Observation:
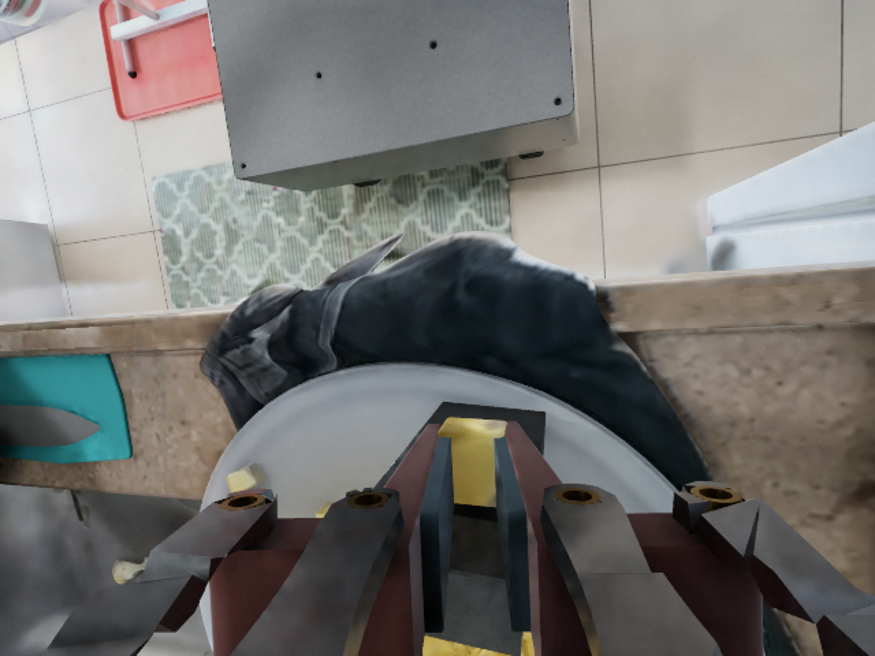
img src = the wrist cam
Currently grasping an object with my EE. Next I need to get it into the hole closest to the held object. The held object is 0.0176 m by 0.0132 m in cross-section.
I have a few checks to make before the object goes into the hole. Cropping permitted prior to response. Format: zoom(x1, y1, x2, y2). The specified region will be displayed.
zoom(340, 420, 570, 650)
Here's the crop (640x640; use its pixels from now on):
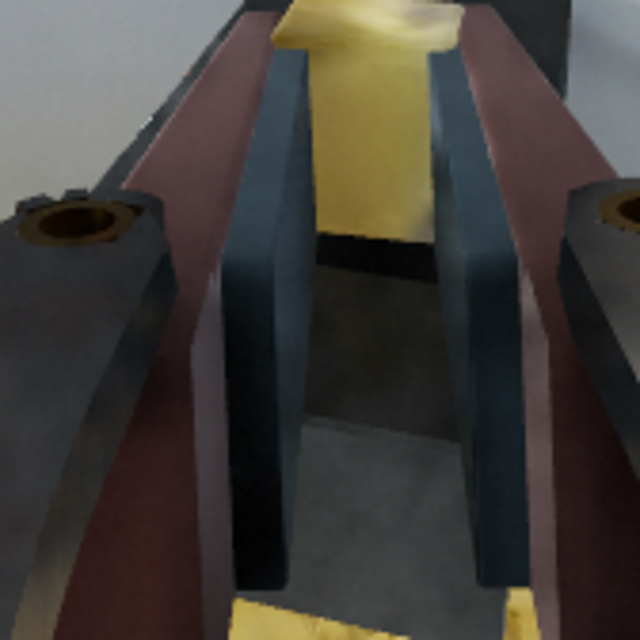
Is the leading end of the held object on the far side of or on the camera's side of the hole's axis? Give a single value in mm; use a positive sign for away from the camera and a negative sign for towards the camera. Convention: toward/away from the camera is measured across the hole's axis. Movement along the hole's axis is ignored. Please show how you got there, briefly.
Leading end at x=371, y=206, hole at x=371, y=227
Gap along the axis ≈ 8.5 mm
Pushed straight in, it lands at x=368, y=284
Its miss has a component of 57.8 px towards the camera
Scale that way ≈ 5.29 px/mm
Offset = 57.8 / 5.29 = 10.9 mm
=> -10.9
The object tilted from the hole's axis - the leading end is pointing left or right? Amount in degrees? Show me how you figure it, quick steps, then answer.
Leading end at x=371, y=206
10 mm back along its center line: x=370, y=111
If it were straight, that would be at x=373, y=112
The difference has a component of 3.3 px left
At about 10.32 px/mm, that's 3.3 / 10.32 = 0.3 mm
Its back end leans asin(0.3 / 10) = 2° that way, so its leading end points right
=> 2° right
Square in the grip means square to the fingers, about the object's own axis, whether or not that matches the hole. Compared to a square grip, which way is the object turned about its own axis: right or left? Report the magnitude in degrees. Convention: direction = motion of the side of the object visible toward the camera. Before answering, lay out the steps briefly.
Across its leading end, its midline runs from x=283, y=198 to x=461, y=215
Square in the fingers, that would run from x=281, y=205 to x=461, y=208
So it's rolled about 10° left
=> 10° left
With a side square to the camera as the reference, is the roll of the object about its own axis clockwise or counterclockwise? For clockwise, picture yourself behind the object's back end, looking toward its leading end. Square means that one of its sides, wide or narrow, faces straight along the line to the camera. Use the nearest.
clockwise
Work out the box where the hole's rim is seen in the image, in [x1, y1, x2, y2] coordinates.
[251, 174, 482, 288]
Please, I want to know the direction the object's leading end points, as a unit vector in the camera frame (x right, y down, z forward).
[0.02, 0.99, 0.14]
